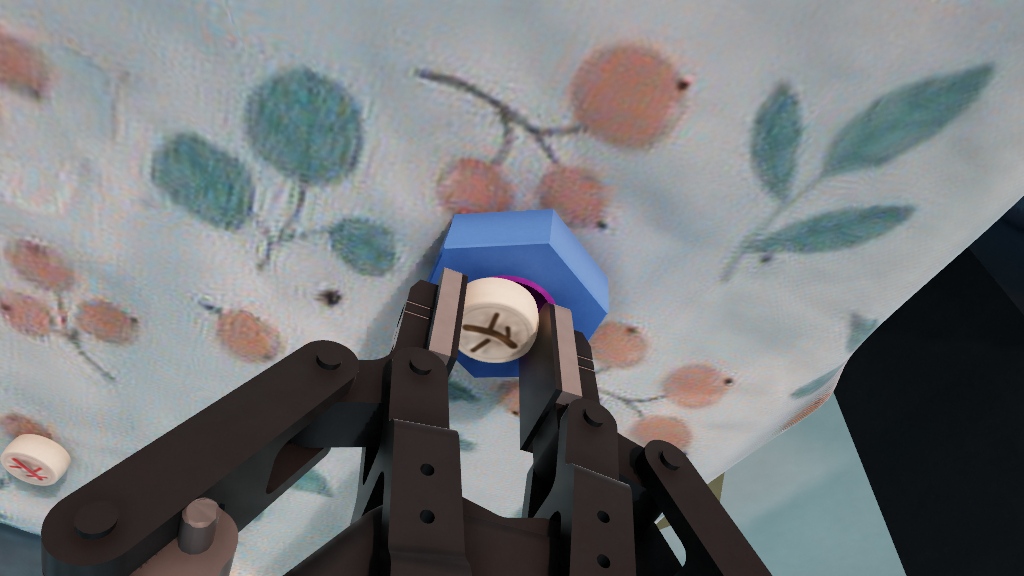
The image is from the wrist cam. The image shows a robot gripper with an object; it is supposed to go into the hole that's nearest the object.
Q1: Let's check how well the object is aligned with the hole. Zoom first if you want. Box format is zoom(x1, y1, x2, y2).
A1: zoom(410, 190, 650, 430)
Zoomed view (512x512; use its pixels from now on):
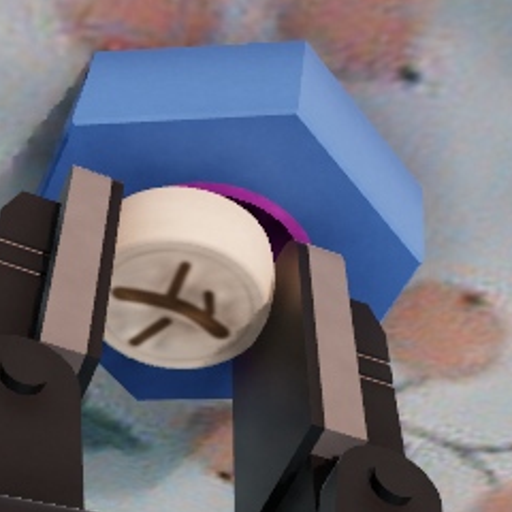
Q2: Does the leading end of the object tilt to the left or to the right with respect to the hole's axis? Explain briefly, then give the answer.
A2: Leading end at x=181, y=253
10 mm back along its center line: x=175, y=306
If it were straight, that would be at x=171, y=303
The difference has a component of 4.2 px to the right
At about 7.8 px/mm, that's 4.2 / 7.8 = 0.5 mm
Its back end leans asin(0.5 / 10) = 3° that way, so its leading end points to the left
Answer: left
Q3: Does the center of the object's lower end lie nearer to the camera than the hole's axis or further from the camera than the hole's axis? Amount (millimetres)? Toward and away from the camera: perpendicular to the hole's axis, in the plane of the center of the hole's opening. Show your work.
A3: Leading end at x=181, y=253, hole at x=209, y=270
Gap along the axis ≈ 3.2 mm
Pushed straight in, it lands at x=184, y=239
Its miss has a component of 25.7 px nearer to the camera
Scale that way ≈ 5.62 px/mm
Offset = 25.7 / 5.62 = 4.6 mm
Answer: nearer, 4.6 mm
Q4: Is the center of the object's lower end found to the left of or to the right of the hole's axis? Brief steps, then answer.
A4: Leading end at x=181, y=253, hole at x=209, y=270
Gap along the axis ≈ 3.2 mm
Pushed straight in, it lands at x=184, y=239
Its miss has a component of 30.8 px to the left
Scale that way ≈ 7.32 px/mm
Offset = 30.8 / 7.32 = 4.2 mm
Answer: left
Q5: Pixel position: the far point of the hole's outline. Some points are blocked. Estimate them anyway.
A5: x=196, y=338
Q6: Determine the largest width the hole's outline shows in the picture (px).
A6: 191 px
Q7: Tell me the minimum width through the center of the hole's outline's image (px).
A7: 145 px
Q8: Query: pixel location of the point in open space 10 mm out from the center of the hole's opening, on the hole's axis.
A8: x=201, y=318
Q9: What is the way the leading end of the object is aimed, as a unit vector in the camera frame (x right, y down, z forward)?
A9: [0.06, -0.65, 0.75]
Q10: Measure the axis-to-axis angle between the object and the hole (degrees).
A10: 4°
